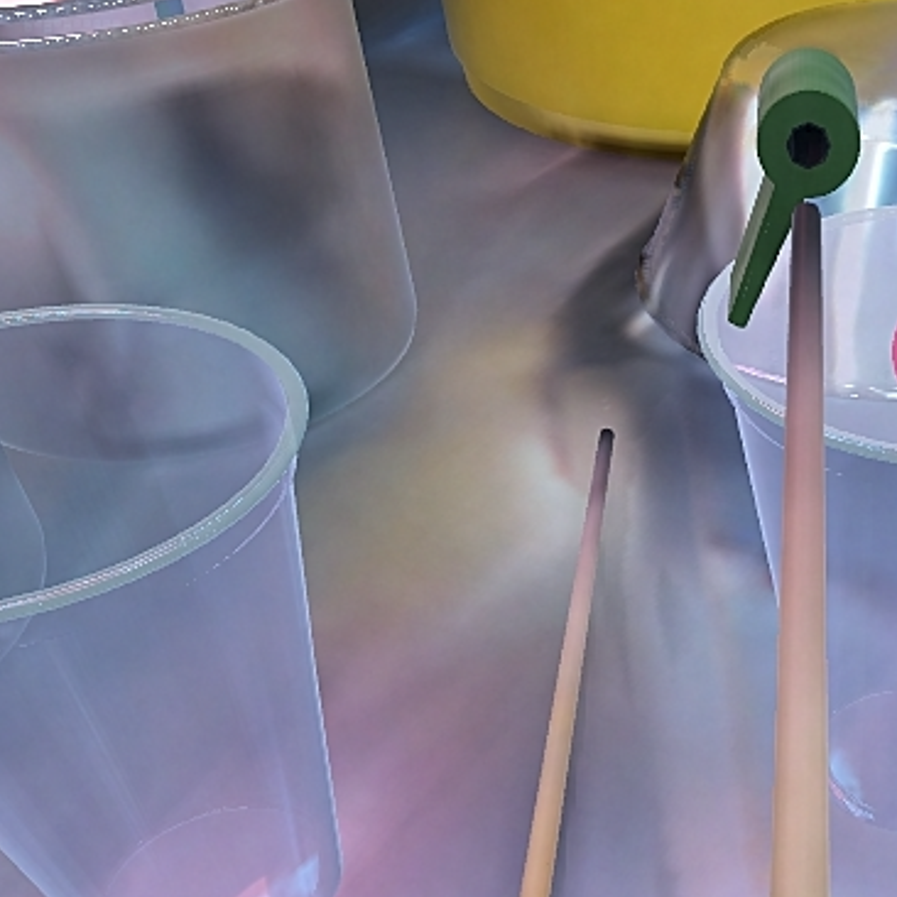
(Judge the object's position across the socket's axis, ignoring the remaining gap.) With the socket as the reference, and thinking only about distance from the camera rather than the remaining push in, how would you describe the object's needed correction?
Closer to the camera

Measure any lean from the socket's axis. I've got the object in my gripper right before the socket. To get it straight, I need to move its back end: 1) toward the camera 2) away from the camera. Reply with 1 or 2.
1

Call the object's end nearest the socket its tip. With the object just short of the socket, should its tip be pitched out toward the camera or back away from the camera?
Back away from the camera

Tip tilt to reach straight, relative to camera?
5° away from the camera.
